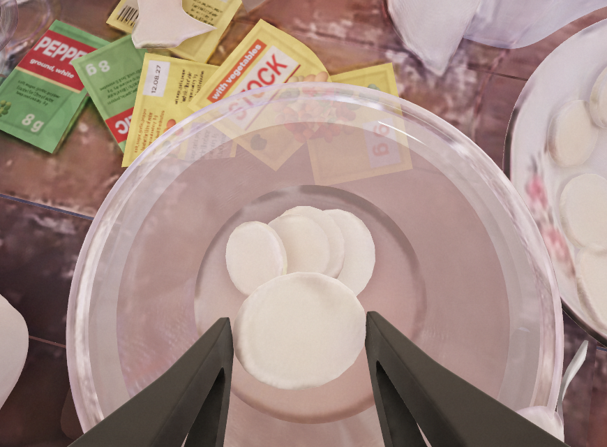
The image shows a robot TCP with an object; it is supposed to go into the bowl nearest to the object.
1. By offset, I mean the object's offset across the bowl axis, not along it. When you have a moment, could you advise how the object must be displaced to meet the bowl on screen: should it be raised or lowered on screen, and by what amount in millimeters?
Raised, 6 mm

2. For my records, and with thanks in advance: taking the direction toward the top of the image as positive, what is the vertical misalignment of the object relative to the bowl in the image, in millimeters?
-6 mm

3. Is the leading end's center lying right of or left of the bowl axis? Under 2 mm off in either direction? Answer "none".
left

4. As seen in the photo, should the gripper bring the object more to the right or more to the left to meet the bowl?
It should bring it more to the right.

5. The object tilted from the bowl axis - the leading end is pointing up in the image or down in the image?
up

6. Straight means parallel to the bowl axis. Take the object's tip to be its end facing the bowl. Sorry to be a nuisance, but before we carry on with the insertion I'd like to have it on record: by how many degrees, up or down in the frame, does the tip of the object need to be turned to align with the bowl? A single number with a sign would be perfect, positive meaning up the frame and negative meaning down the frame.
-11°
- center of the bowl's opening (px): (311, 308)
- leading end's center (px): (299, 328)
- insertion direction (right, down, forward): [0.02, 0.16, 0.99]

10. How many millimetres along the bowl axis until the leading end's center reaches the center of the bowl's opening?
Unclear when looking along the axis: probably 0 to 10 mm. A side view would settle it.
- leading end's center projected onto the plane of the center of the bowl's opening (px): (299, 325)
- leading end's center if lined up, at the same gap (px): (311, 310)
